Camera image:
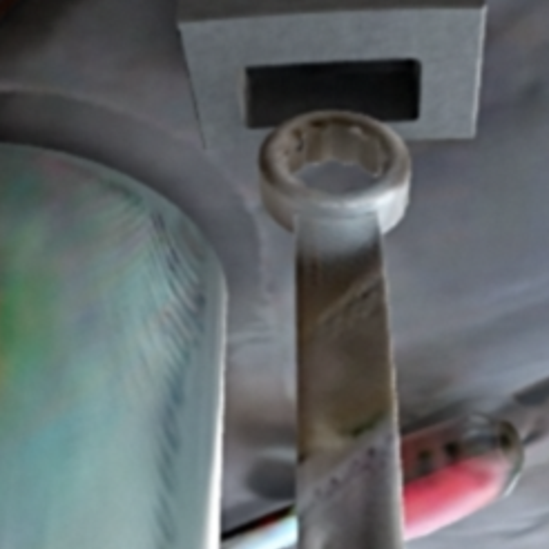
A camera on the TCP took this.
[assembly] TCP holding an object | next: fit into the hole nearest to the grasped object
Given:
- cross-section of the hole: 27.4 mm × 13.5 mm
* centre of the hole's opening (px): (329, 94)
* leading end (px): (330, 128)
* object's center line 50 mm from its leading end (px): (333, 389)
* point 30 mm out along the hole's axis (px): (334, 247)
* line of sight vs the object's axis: 40°
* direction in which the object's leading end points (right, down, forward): [-0.01, -0.88, 0.47]
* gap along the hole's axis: 1.7 mm
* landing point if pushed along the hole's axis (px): (330, 120)
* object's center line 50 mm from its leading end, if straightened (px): (339, 411)
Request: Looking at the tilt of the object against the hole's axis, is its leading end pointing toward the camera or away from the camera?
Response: away
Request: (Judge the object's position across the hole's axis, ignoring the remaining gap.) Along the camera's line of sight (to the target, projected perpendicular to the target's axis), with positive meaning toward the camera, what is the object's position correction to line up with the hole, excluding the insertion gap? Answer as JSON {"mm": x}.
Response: {"mm": 5.9}
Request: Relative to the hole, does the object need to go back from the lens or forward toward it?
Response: Forward toward the lens, 5.9 mm.
